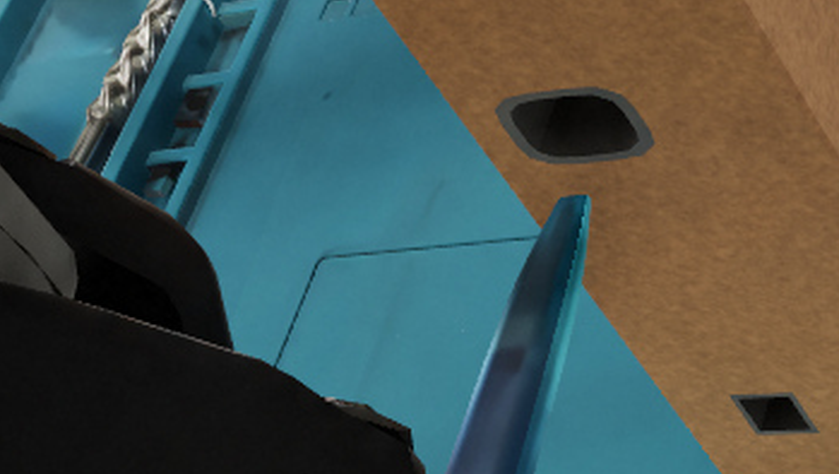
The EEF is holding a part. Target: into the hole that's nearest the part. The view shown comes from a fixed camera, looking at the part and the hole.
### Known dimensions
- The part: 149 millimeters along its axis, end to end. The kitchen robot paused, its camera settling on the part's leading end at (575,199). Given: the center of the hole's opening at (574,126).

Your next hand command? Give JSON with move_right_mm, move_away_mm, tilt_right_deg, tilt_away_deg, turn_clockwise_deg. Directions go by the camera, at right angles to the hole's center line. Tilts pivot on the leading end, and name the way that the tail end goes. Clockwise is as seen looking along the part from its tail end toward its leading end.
{"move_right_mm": -2.4, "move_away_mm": -1.4, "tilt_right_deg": -1, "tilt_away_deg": -1, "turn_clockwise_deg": 0}
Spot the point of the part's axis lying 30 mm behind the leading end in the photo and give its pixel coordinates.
(493,459)
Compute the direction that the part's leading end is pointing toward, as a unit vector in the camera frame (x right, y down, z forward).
[0.28, -0.76, 0.58]
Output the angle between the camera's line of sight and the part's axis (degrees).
57°
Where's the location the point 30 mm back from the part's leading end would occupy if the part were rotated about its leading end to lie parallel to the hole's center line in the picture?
(488,455)
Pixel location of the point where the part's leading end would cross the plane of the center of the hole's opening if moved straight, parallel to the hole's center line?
(594,142)
